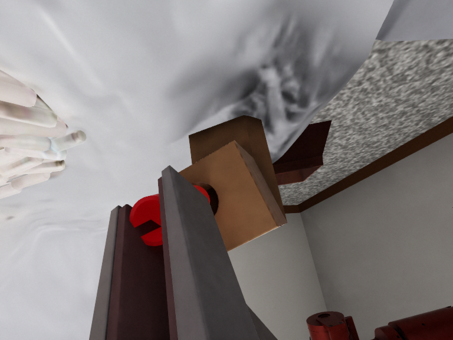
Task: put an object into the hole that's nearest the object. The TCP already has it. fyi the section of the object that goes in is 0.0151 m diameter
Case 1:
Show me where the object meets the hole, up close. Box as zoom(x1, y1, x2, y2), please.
zoom(70, 120, 230, 280)
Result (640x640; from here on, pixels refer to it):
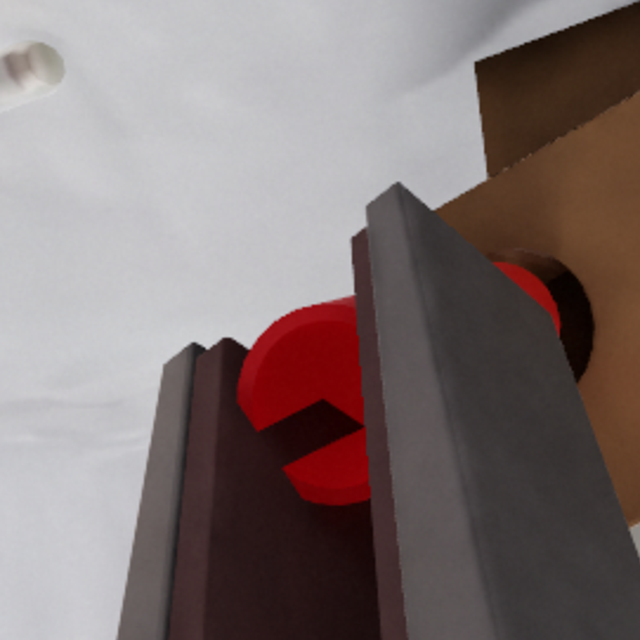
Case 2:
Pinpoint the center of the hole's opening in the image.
(514, 331)
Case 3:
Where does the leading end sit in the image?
(499, 325)
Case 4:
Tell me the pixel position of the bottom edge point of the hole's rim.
(505, 418)
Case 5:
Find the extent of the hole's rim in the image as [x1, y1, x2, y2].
[436, 247, 594, 418]
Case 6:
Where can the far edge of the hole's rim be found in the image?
(437, 324)
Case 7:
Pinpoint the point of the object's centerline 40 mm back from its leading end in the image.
(352, 394)
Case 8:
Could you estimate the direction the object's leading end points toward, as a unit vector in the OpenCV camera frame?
[0.18, -0.02, 0.98]
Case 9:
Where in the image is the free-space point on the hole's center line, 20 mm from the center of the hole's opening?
(436, 325)
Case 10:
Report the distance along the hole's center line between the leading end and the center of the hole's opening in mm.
3.0 mm
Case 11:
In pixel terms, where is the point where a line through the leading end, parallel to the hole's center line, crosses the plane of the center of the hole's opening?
(509, 326)
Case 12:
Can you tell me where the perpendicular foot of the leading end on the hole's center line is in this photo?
(504, 331)
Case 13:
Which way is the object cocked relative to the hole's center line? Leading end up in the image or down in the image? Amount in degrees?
Up, 9.4°
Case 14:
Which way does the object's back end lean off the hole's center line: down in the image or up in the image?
Down
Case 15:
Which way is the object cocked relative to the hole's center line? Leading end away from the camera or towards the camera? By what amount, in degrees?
Away, 7.6°
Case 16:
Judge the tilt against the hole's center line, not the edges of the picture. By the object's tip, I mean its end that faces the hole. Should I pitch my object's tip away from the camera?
No.
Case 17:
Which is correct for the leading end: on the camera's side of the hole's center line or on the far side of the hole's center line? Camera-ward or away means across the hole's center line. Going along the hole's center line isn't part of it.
Far side
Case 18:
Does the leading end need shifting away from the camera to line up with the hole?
No
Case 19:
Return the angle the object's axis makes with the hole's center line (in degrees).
12.0°
